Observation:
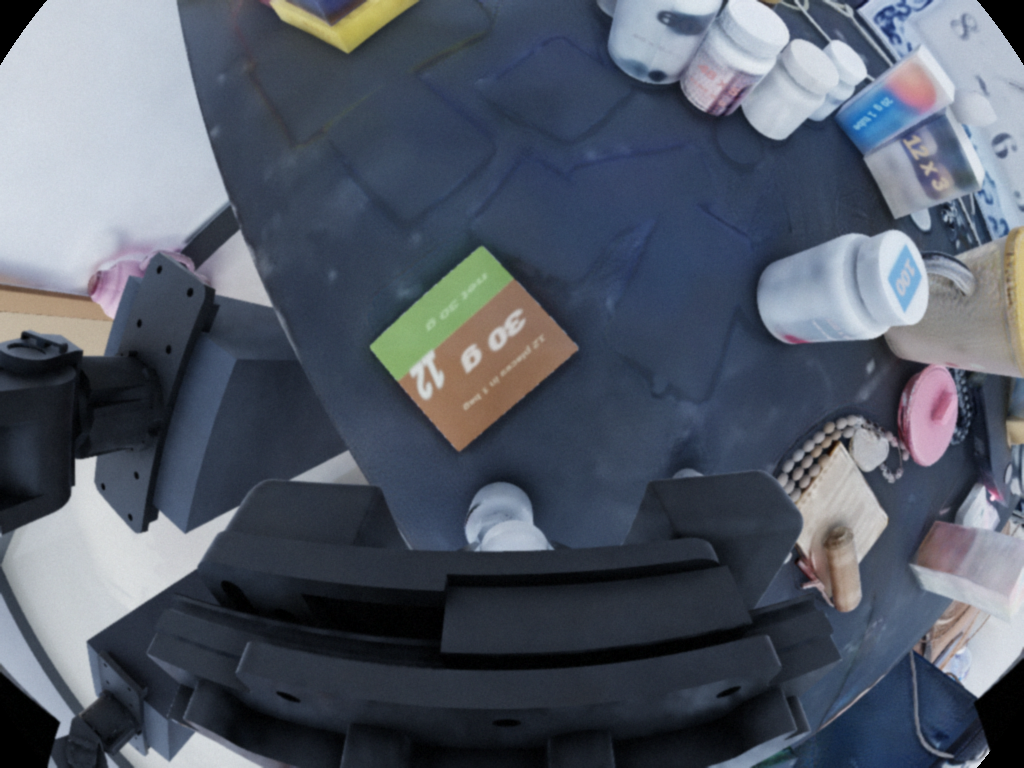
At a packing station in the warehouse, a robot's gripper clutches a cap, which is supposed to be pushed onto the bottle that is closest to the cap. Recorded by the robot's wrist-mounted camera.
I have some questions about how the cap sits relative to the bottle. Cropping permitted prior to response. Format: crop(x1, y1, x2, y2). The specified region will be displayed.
crop(430, 470, 590, 630)
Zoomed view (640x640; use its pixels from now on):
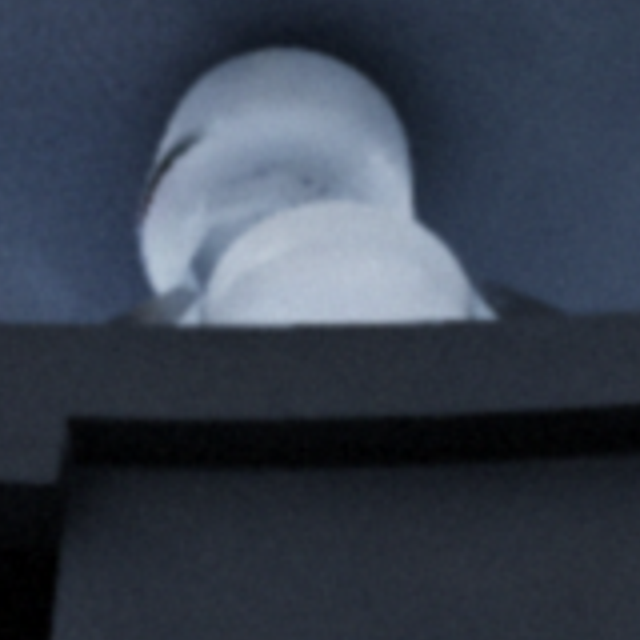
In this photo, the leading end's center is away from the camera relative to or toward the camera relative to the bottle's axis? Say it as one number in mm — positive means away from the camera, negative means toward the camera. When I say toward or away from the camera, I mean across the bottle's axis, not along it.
-3.0
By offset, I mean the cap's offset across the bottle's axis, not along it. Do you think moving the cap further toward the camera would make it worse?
Yes
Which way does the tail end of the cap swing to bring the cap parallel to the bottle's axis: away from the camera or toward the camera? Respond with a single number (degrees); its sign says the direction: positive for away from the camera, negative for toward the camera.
-1
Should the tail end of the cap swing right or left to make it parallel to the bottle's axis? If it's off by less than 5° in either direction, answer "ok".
ok
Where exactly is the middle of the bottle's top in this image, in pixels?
[269, 288]
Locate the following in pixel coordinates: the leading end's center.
[338, 319]
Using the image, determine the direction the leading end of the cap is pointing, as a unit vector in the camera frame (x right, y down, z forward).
[0.00, -0.05, 1.00]
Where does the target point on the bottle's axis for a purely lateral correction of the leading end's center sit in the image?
[263, 342]
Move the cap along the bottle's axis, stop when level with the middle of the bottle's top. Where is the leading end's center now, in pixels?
[338, 267]
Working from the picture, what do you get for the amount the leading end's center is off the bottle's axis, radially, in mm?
7.9 mm
